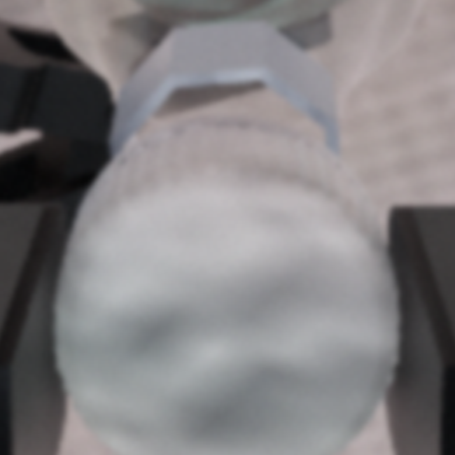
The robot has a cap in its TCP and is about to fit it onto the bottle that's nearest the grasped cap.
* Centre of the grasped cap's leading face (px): (227, 265)
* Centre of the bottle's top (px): (227, 175)
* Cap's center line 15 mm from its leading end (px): (226, 329)
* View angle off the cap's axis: 22°
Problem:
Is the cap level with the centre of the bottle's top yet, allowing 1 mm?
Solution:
No
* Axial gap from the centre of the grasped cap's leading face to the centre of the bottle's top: 15 mm
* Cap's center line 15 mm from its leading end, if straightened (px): (224, 350)
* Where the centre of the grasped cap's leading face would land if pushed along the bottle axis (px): (229, 193)
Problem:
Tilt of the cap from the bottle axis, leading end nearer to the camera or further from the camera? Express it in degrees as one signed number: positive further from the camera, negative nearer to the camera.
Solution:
8
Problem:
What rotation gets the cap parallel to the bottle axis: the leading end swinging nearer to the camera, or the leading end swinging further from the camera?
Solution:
Nearer
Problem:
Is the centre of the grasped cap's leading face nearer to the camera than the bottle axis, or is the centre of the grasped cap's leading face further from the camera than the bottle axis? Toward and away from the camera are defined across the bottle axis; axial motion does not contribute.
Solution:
Further
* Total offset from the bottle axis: 2 mm
